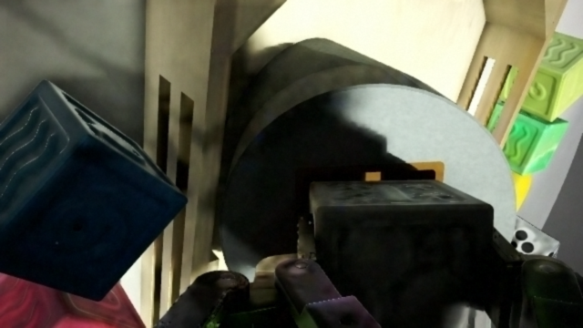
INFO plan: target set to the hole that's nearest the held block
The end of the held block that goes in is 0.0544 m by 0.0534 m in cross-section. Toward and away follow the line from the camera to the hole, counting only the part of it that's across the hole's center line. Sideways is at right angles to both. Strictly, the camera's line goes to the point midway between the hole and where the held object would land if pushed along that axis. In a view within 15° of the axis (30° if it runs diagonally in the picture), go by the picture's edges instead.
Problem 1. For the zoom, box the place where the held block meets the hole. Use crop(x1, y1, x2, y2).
crop(210, 38, 500, 328)
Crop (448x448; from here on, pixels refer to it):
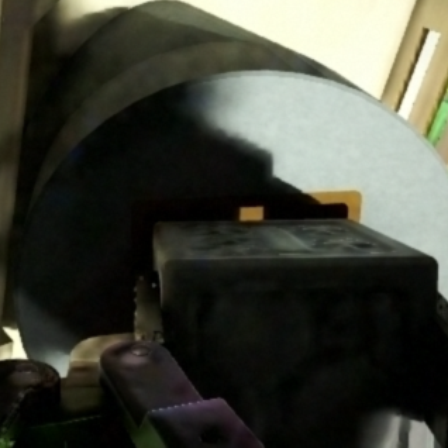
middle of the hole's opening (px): [244, 299]
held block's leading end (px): [252, 319]
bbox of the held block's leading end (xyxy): [152, 218, 353, 417]
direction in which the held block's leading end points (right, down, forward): [0.01, -0.11, 0.99]
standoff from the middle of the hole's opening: 0.012 m
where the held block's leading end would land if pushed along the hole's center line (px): [244, 297]
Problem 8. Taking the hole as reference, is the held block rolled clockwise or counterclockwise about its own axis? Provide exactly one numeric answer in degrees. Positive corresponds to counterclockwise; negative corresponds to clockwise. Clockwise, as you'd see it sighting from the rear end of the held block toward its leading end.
-1
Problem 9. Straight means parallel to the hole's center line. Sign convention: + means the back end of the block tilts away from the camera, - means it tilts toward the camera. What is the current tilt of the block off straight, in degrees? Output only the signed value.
-15
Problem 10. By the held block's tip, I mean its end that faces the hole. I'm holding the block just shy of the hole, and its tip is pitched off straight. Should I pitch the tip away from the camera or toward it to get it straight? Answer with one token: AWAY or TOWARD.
TOWARD
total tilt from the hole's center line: 15 deg
